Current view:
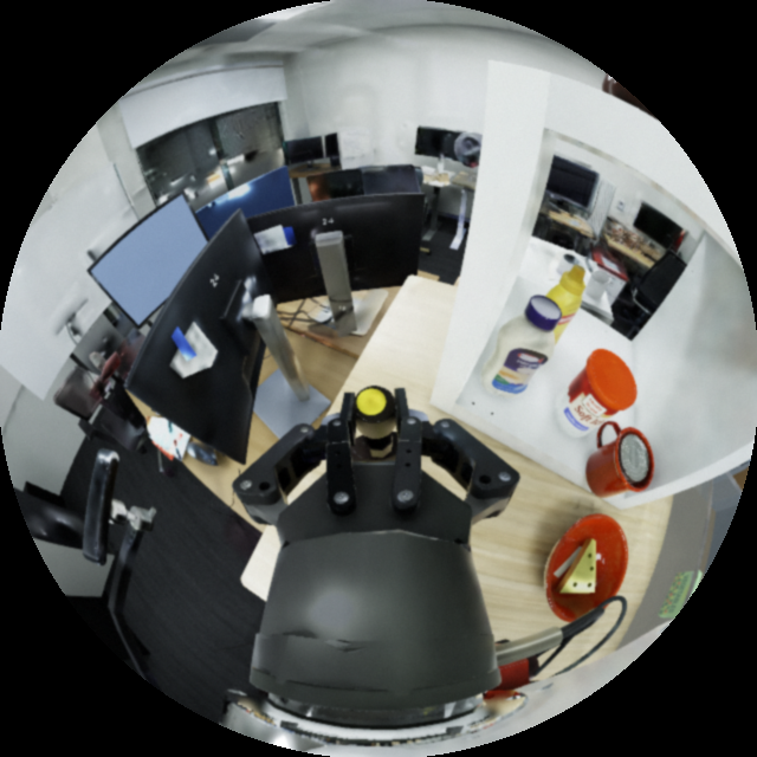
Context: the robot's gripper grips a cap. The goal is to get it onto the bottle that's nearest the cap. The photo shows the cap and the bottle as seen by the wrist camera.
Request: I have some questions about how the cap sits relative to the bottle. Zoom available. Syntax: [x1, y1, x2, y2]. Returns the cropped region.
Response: [330, 370, 450, 490]
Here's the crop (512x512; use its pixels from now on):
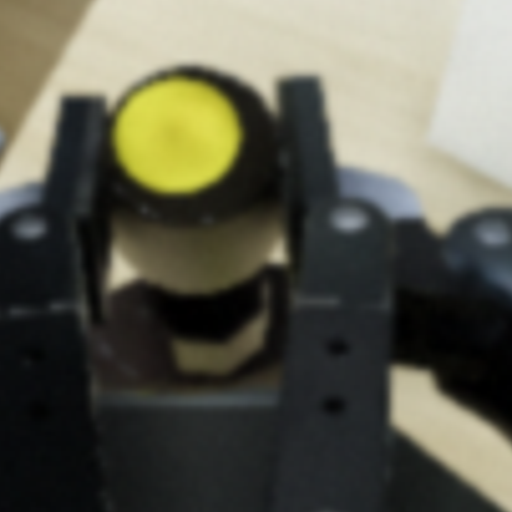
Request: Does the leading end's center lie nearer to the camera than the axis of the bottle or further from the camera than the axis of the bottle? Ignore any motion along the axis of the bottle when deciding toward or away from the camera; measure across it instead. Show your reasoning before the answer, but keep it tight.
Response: Leading end at (196, 207), bottle at (204, 285)
Gap along the axis ≈ 32.1 mm
Pushed straight on, it lands at (204, 270)
Its miss has a component of 14.9 px further from the camera
Scale that way ≈ 4.66 px/mm
Offset = 14.9 / 4.66 = 3.2 mm
So: further
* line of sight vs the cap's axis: 23°
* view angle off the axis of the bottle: 19°
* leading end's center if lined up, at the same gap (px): (196, 224)
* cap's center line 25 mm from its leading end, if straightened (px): (188, 143)
